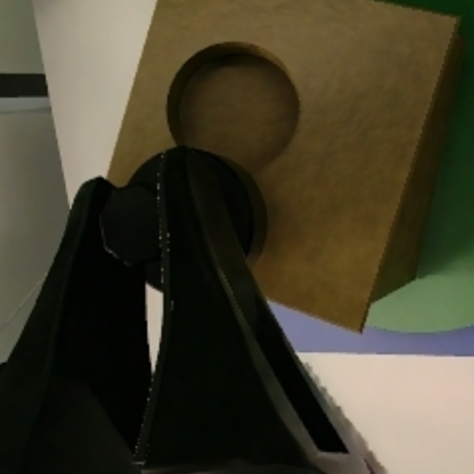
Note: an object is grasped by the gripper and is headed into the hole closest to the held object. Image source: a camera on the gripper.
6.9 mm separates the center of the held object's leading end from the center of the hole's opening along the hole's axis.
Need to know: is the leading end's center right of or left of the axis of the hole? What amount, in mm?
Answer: left, 8.3 mm

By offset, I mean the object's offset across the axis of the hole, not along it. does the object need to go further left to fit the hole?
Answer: no

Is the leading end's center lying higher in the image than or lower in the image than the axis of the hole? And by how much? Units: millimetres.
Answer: lower, 35.1 mm

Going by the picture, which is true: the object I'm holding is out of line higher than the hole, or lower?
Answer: lower

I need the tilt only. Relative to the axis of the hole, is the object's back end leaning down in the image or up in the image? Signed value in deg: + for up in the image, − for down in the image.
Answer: 5
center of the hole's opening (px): x=231, y=108
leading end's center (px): x=201, y=220
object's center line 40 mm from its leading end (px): x=139, y=223
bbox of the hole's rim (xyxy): [166, 41, 299, 174]
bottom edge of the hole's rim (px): x=231, y=175
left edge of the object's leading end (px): x=141, y=218
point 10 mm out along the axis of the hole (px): x=226, y=105
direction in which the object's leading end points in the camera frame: [0.43, 0.11, 0.90]
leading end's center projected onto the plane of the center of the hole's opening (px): x=205, y=217
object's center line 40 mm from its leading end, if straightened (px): x=170, y=241
